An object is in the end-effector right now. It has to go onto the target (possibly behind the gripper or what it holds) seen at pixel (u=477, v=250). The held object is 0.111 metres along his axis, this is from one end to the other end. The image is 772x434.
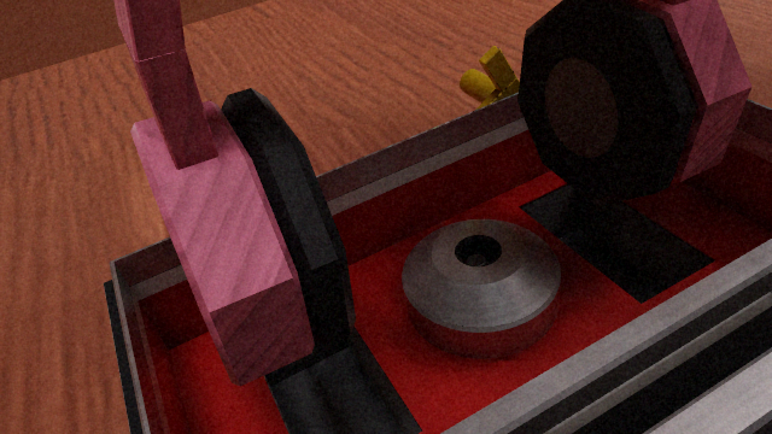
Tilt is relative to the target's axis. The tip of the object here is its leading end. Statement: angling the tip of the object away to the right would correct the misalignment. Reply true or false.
true
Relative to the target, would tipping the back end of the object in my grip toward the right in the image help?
No
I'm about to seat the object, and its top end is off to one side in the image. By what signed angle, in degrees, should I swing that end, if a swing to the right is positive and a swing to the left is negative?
-5°
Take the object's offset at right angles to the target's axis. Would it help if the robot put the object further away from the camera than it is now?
Yes
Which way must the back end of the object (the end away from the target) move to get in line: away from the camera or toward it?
Away from the camera
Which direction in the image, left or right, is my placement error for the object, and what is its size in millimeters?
Left, 5.8 mm
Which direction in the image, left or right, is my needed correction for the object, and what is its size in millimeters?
Right, 5.8 mm
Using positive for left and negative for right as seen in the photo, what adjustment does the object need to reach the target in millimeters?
-5.8 mm
